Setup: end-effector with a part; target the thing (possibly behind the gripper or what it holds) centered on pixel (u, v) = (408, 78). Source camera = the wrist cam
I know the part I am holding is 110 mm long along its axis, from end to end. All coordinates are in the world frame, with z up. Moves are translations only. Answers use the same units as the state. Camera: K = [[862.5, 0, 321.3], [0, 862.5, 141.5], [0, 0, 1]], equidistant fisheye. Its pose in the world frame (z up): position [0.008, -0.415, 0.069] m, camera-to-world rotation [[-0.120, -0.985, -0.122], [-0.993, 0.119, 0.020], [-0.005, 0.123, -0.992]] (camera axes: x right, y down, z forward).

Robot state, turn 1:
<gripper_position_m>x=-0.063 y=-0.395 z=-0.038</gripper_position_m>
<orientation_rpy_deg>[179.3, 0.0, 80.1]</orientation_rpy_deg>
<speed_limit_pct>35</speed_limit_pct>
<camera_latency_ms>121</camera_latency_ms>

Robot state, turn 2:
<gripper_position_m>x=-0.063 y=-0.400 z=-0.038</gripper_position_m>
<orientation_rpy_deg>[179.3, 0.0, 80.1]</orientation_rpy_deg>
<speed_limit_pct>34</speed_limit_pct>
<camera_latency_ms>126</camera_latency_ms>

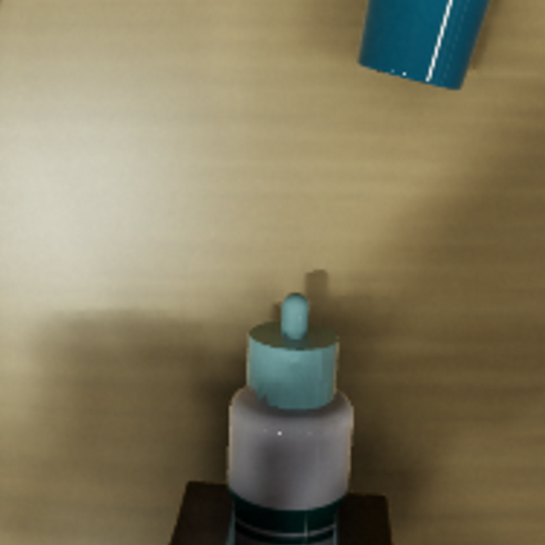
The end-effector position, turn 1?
x=-0.063 y=-0.395 z=-0.038
